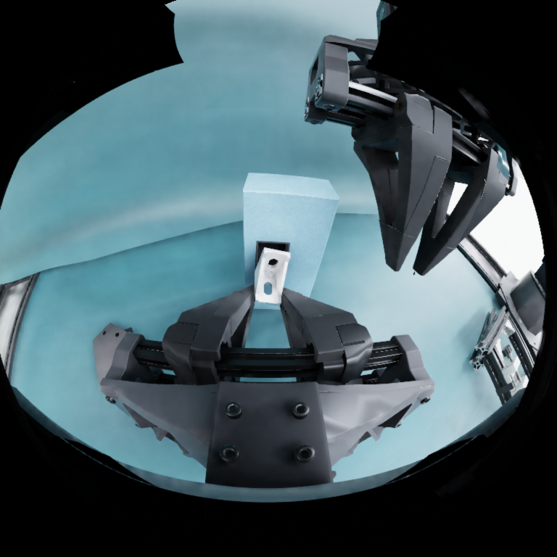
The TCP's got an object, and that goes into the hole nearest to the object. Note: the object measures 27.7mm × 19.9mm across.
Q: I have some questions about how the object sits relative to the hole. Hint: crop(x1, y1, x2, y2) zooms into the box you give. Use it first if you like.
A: crop(230, 210, 330, 310)
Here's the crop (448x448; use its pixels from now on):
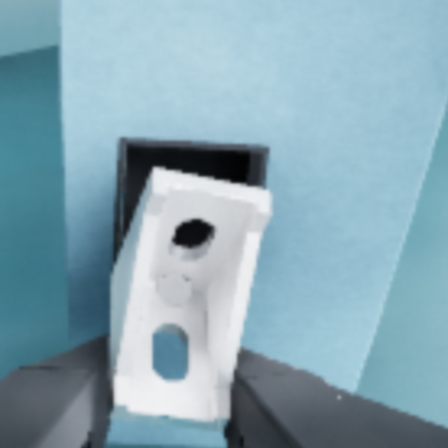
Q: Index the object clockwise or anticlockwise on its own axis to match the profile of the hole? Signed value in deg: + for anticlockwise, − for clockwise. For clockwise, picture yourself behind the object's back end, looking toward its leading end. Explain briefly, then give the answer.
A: Across its leading end, its midline runs from (128, 223) to (246, 243)
Matched to the hole, that would run from (127, 231) to (248, 236)
So it's rolled about 11° clockwise
Final answer: 11
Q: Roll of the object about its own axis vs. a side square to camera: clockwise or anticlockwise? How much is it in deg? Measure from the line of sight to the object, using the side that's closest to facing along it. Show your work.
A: Across its leading end, its midline runs from (128, 223) to (246, 243)
Square to the camera, that would run from (127, 233) to (248, 234)
So it's rolled about 15° clockwise
Final answer: clockwise, 15°
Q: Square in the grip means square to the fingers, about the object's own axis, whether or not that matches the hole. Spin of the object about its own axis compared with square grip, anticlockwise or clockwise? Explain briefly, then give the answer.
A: Across its leading end, its midline runs from (128, 223) to (246, 243)
Square in the fingers, that would run from (127, 233) to (248, 234)
So it's rolled about 14° clockwise
Final answer: clockwise
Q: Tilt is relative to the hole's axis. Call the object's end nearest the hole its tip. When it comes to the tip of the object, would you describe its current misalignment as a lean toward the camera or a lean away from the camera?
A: Toward
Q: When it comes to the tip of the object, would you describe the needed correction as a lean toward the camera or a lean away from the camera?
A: Away
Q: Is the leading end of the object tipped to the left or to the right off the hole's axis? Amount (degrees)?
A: 0°
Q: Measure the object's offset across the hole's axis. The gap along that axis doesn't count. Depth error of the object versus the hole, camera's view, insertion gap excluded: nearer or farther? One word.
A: nearer
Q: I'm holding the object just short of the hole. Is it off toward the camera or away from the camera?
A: It's off toward the camera.
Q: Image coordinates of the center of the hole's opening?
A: (187, 220)
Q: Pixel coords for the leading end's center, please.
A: (188, 233)
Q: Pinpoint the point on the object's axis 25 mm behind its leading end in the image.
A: (188, 367)
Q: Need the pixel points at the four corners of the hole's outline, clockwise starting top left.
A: (120, 144), (266, 152), (245, 286), (118, 280)
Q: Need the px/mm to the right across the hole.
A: 5.9
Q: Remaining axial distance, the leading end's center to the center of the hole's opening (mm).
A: 5.9 mm
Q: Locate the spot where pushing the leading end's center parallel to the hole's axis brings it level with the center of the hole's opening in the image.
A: (188, 209)
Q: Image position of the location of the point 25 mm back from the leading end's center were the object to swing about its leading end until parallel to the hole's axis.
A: (187, 354)
